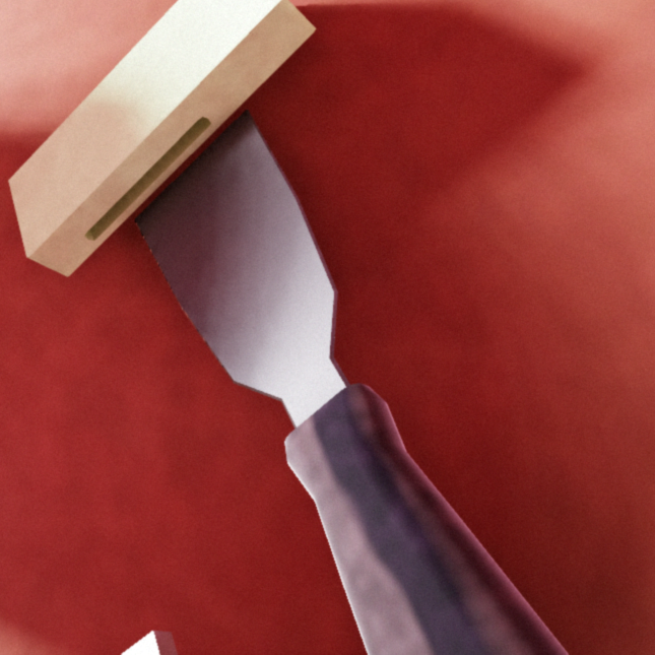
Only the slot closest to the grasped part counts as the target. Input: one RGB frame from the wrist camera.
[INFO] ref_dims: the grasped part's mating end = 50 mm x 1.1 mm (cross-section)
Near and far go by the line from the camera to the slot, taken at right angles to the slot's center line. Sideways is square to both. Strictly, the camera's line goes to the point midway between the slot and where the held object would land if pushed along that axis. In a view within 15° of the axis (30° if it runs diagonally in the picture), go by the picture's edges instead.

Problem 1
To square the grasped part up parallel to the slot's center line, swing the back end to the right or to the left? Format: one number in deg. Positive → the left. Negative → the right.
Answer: -1

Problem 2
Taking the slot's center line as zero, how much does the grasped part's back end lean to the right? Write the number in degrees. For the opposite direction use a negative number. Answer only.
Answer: -1

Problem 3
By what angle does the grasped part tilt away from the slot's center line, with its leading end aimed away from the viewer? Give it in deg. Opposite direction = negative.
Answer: -1

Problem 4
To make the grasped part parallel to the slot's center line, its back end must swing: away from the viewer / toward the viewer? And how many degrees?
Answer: toward, 1 deg

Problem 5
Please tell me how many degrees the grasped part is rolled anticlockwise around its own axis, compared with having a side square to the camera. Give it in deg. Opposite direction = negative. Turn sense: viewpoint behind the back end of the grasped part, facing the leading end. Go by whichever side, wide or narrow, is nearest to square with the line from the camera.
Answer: 21

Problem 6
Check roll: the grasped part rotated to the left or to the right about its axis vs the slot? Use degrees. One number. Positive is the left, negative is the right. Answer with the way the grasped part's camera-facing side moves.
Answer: 0

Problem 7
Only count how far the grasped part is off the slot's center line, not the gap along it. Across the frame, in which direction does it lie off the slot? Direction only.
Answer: right

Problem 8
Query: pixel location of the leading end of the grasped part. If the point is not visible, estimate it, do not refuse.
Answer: (189, 166)

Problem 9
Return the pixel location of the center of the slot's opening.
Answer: (146, 180)

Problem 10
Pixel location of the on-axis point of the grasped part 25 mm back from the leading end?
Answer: (218, 218)

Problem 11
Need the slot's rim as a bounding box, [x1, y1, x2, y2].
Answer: [82, 114, 213, 242]

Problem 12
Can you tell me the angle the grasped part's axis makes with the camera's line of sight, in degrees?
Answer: 42 deg

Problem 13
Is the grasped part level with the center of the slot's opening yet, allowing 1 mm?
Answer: yes

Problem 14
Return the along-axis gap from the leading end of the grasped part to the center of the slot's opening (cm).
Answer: 0.04 cm

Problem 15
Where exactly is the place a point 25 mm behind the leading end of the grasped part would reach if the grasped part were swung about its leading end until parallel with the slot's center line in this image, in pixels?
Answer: (219, 217)

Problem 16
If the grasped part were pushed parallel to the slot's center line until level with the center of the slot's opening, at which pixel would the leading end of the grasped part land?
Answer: (189, 165)

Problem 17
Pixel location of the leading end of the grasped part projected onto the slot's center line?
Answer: (147, 181)

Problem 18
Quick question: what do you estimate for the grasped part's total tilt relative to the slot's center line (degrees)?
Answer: 1 deg
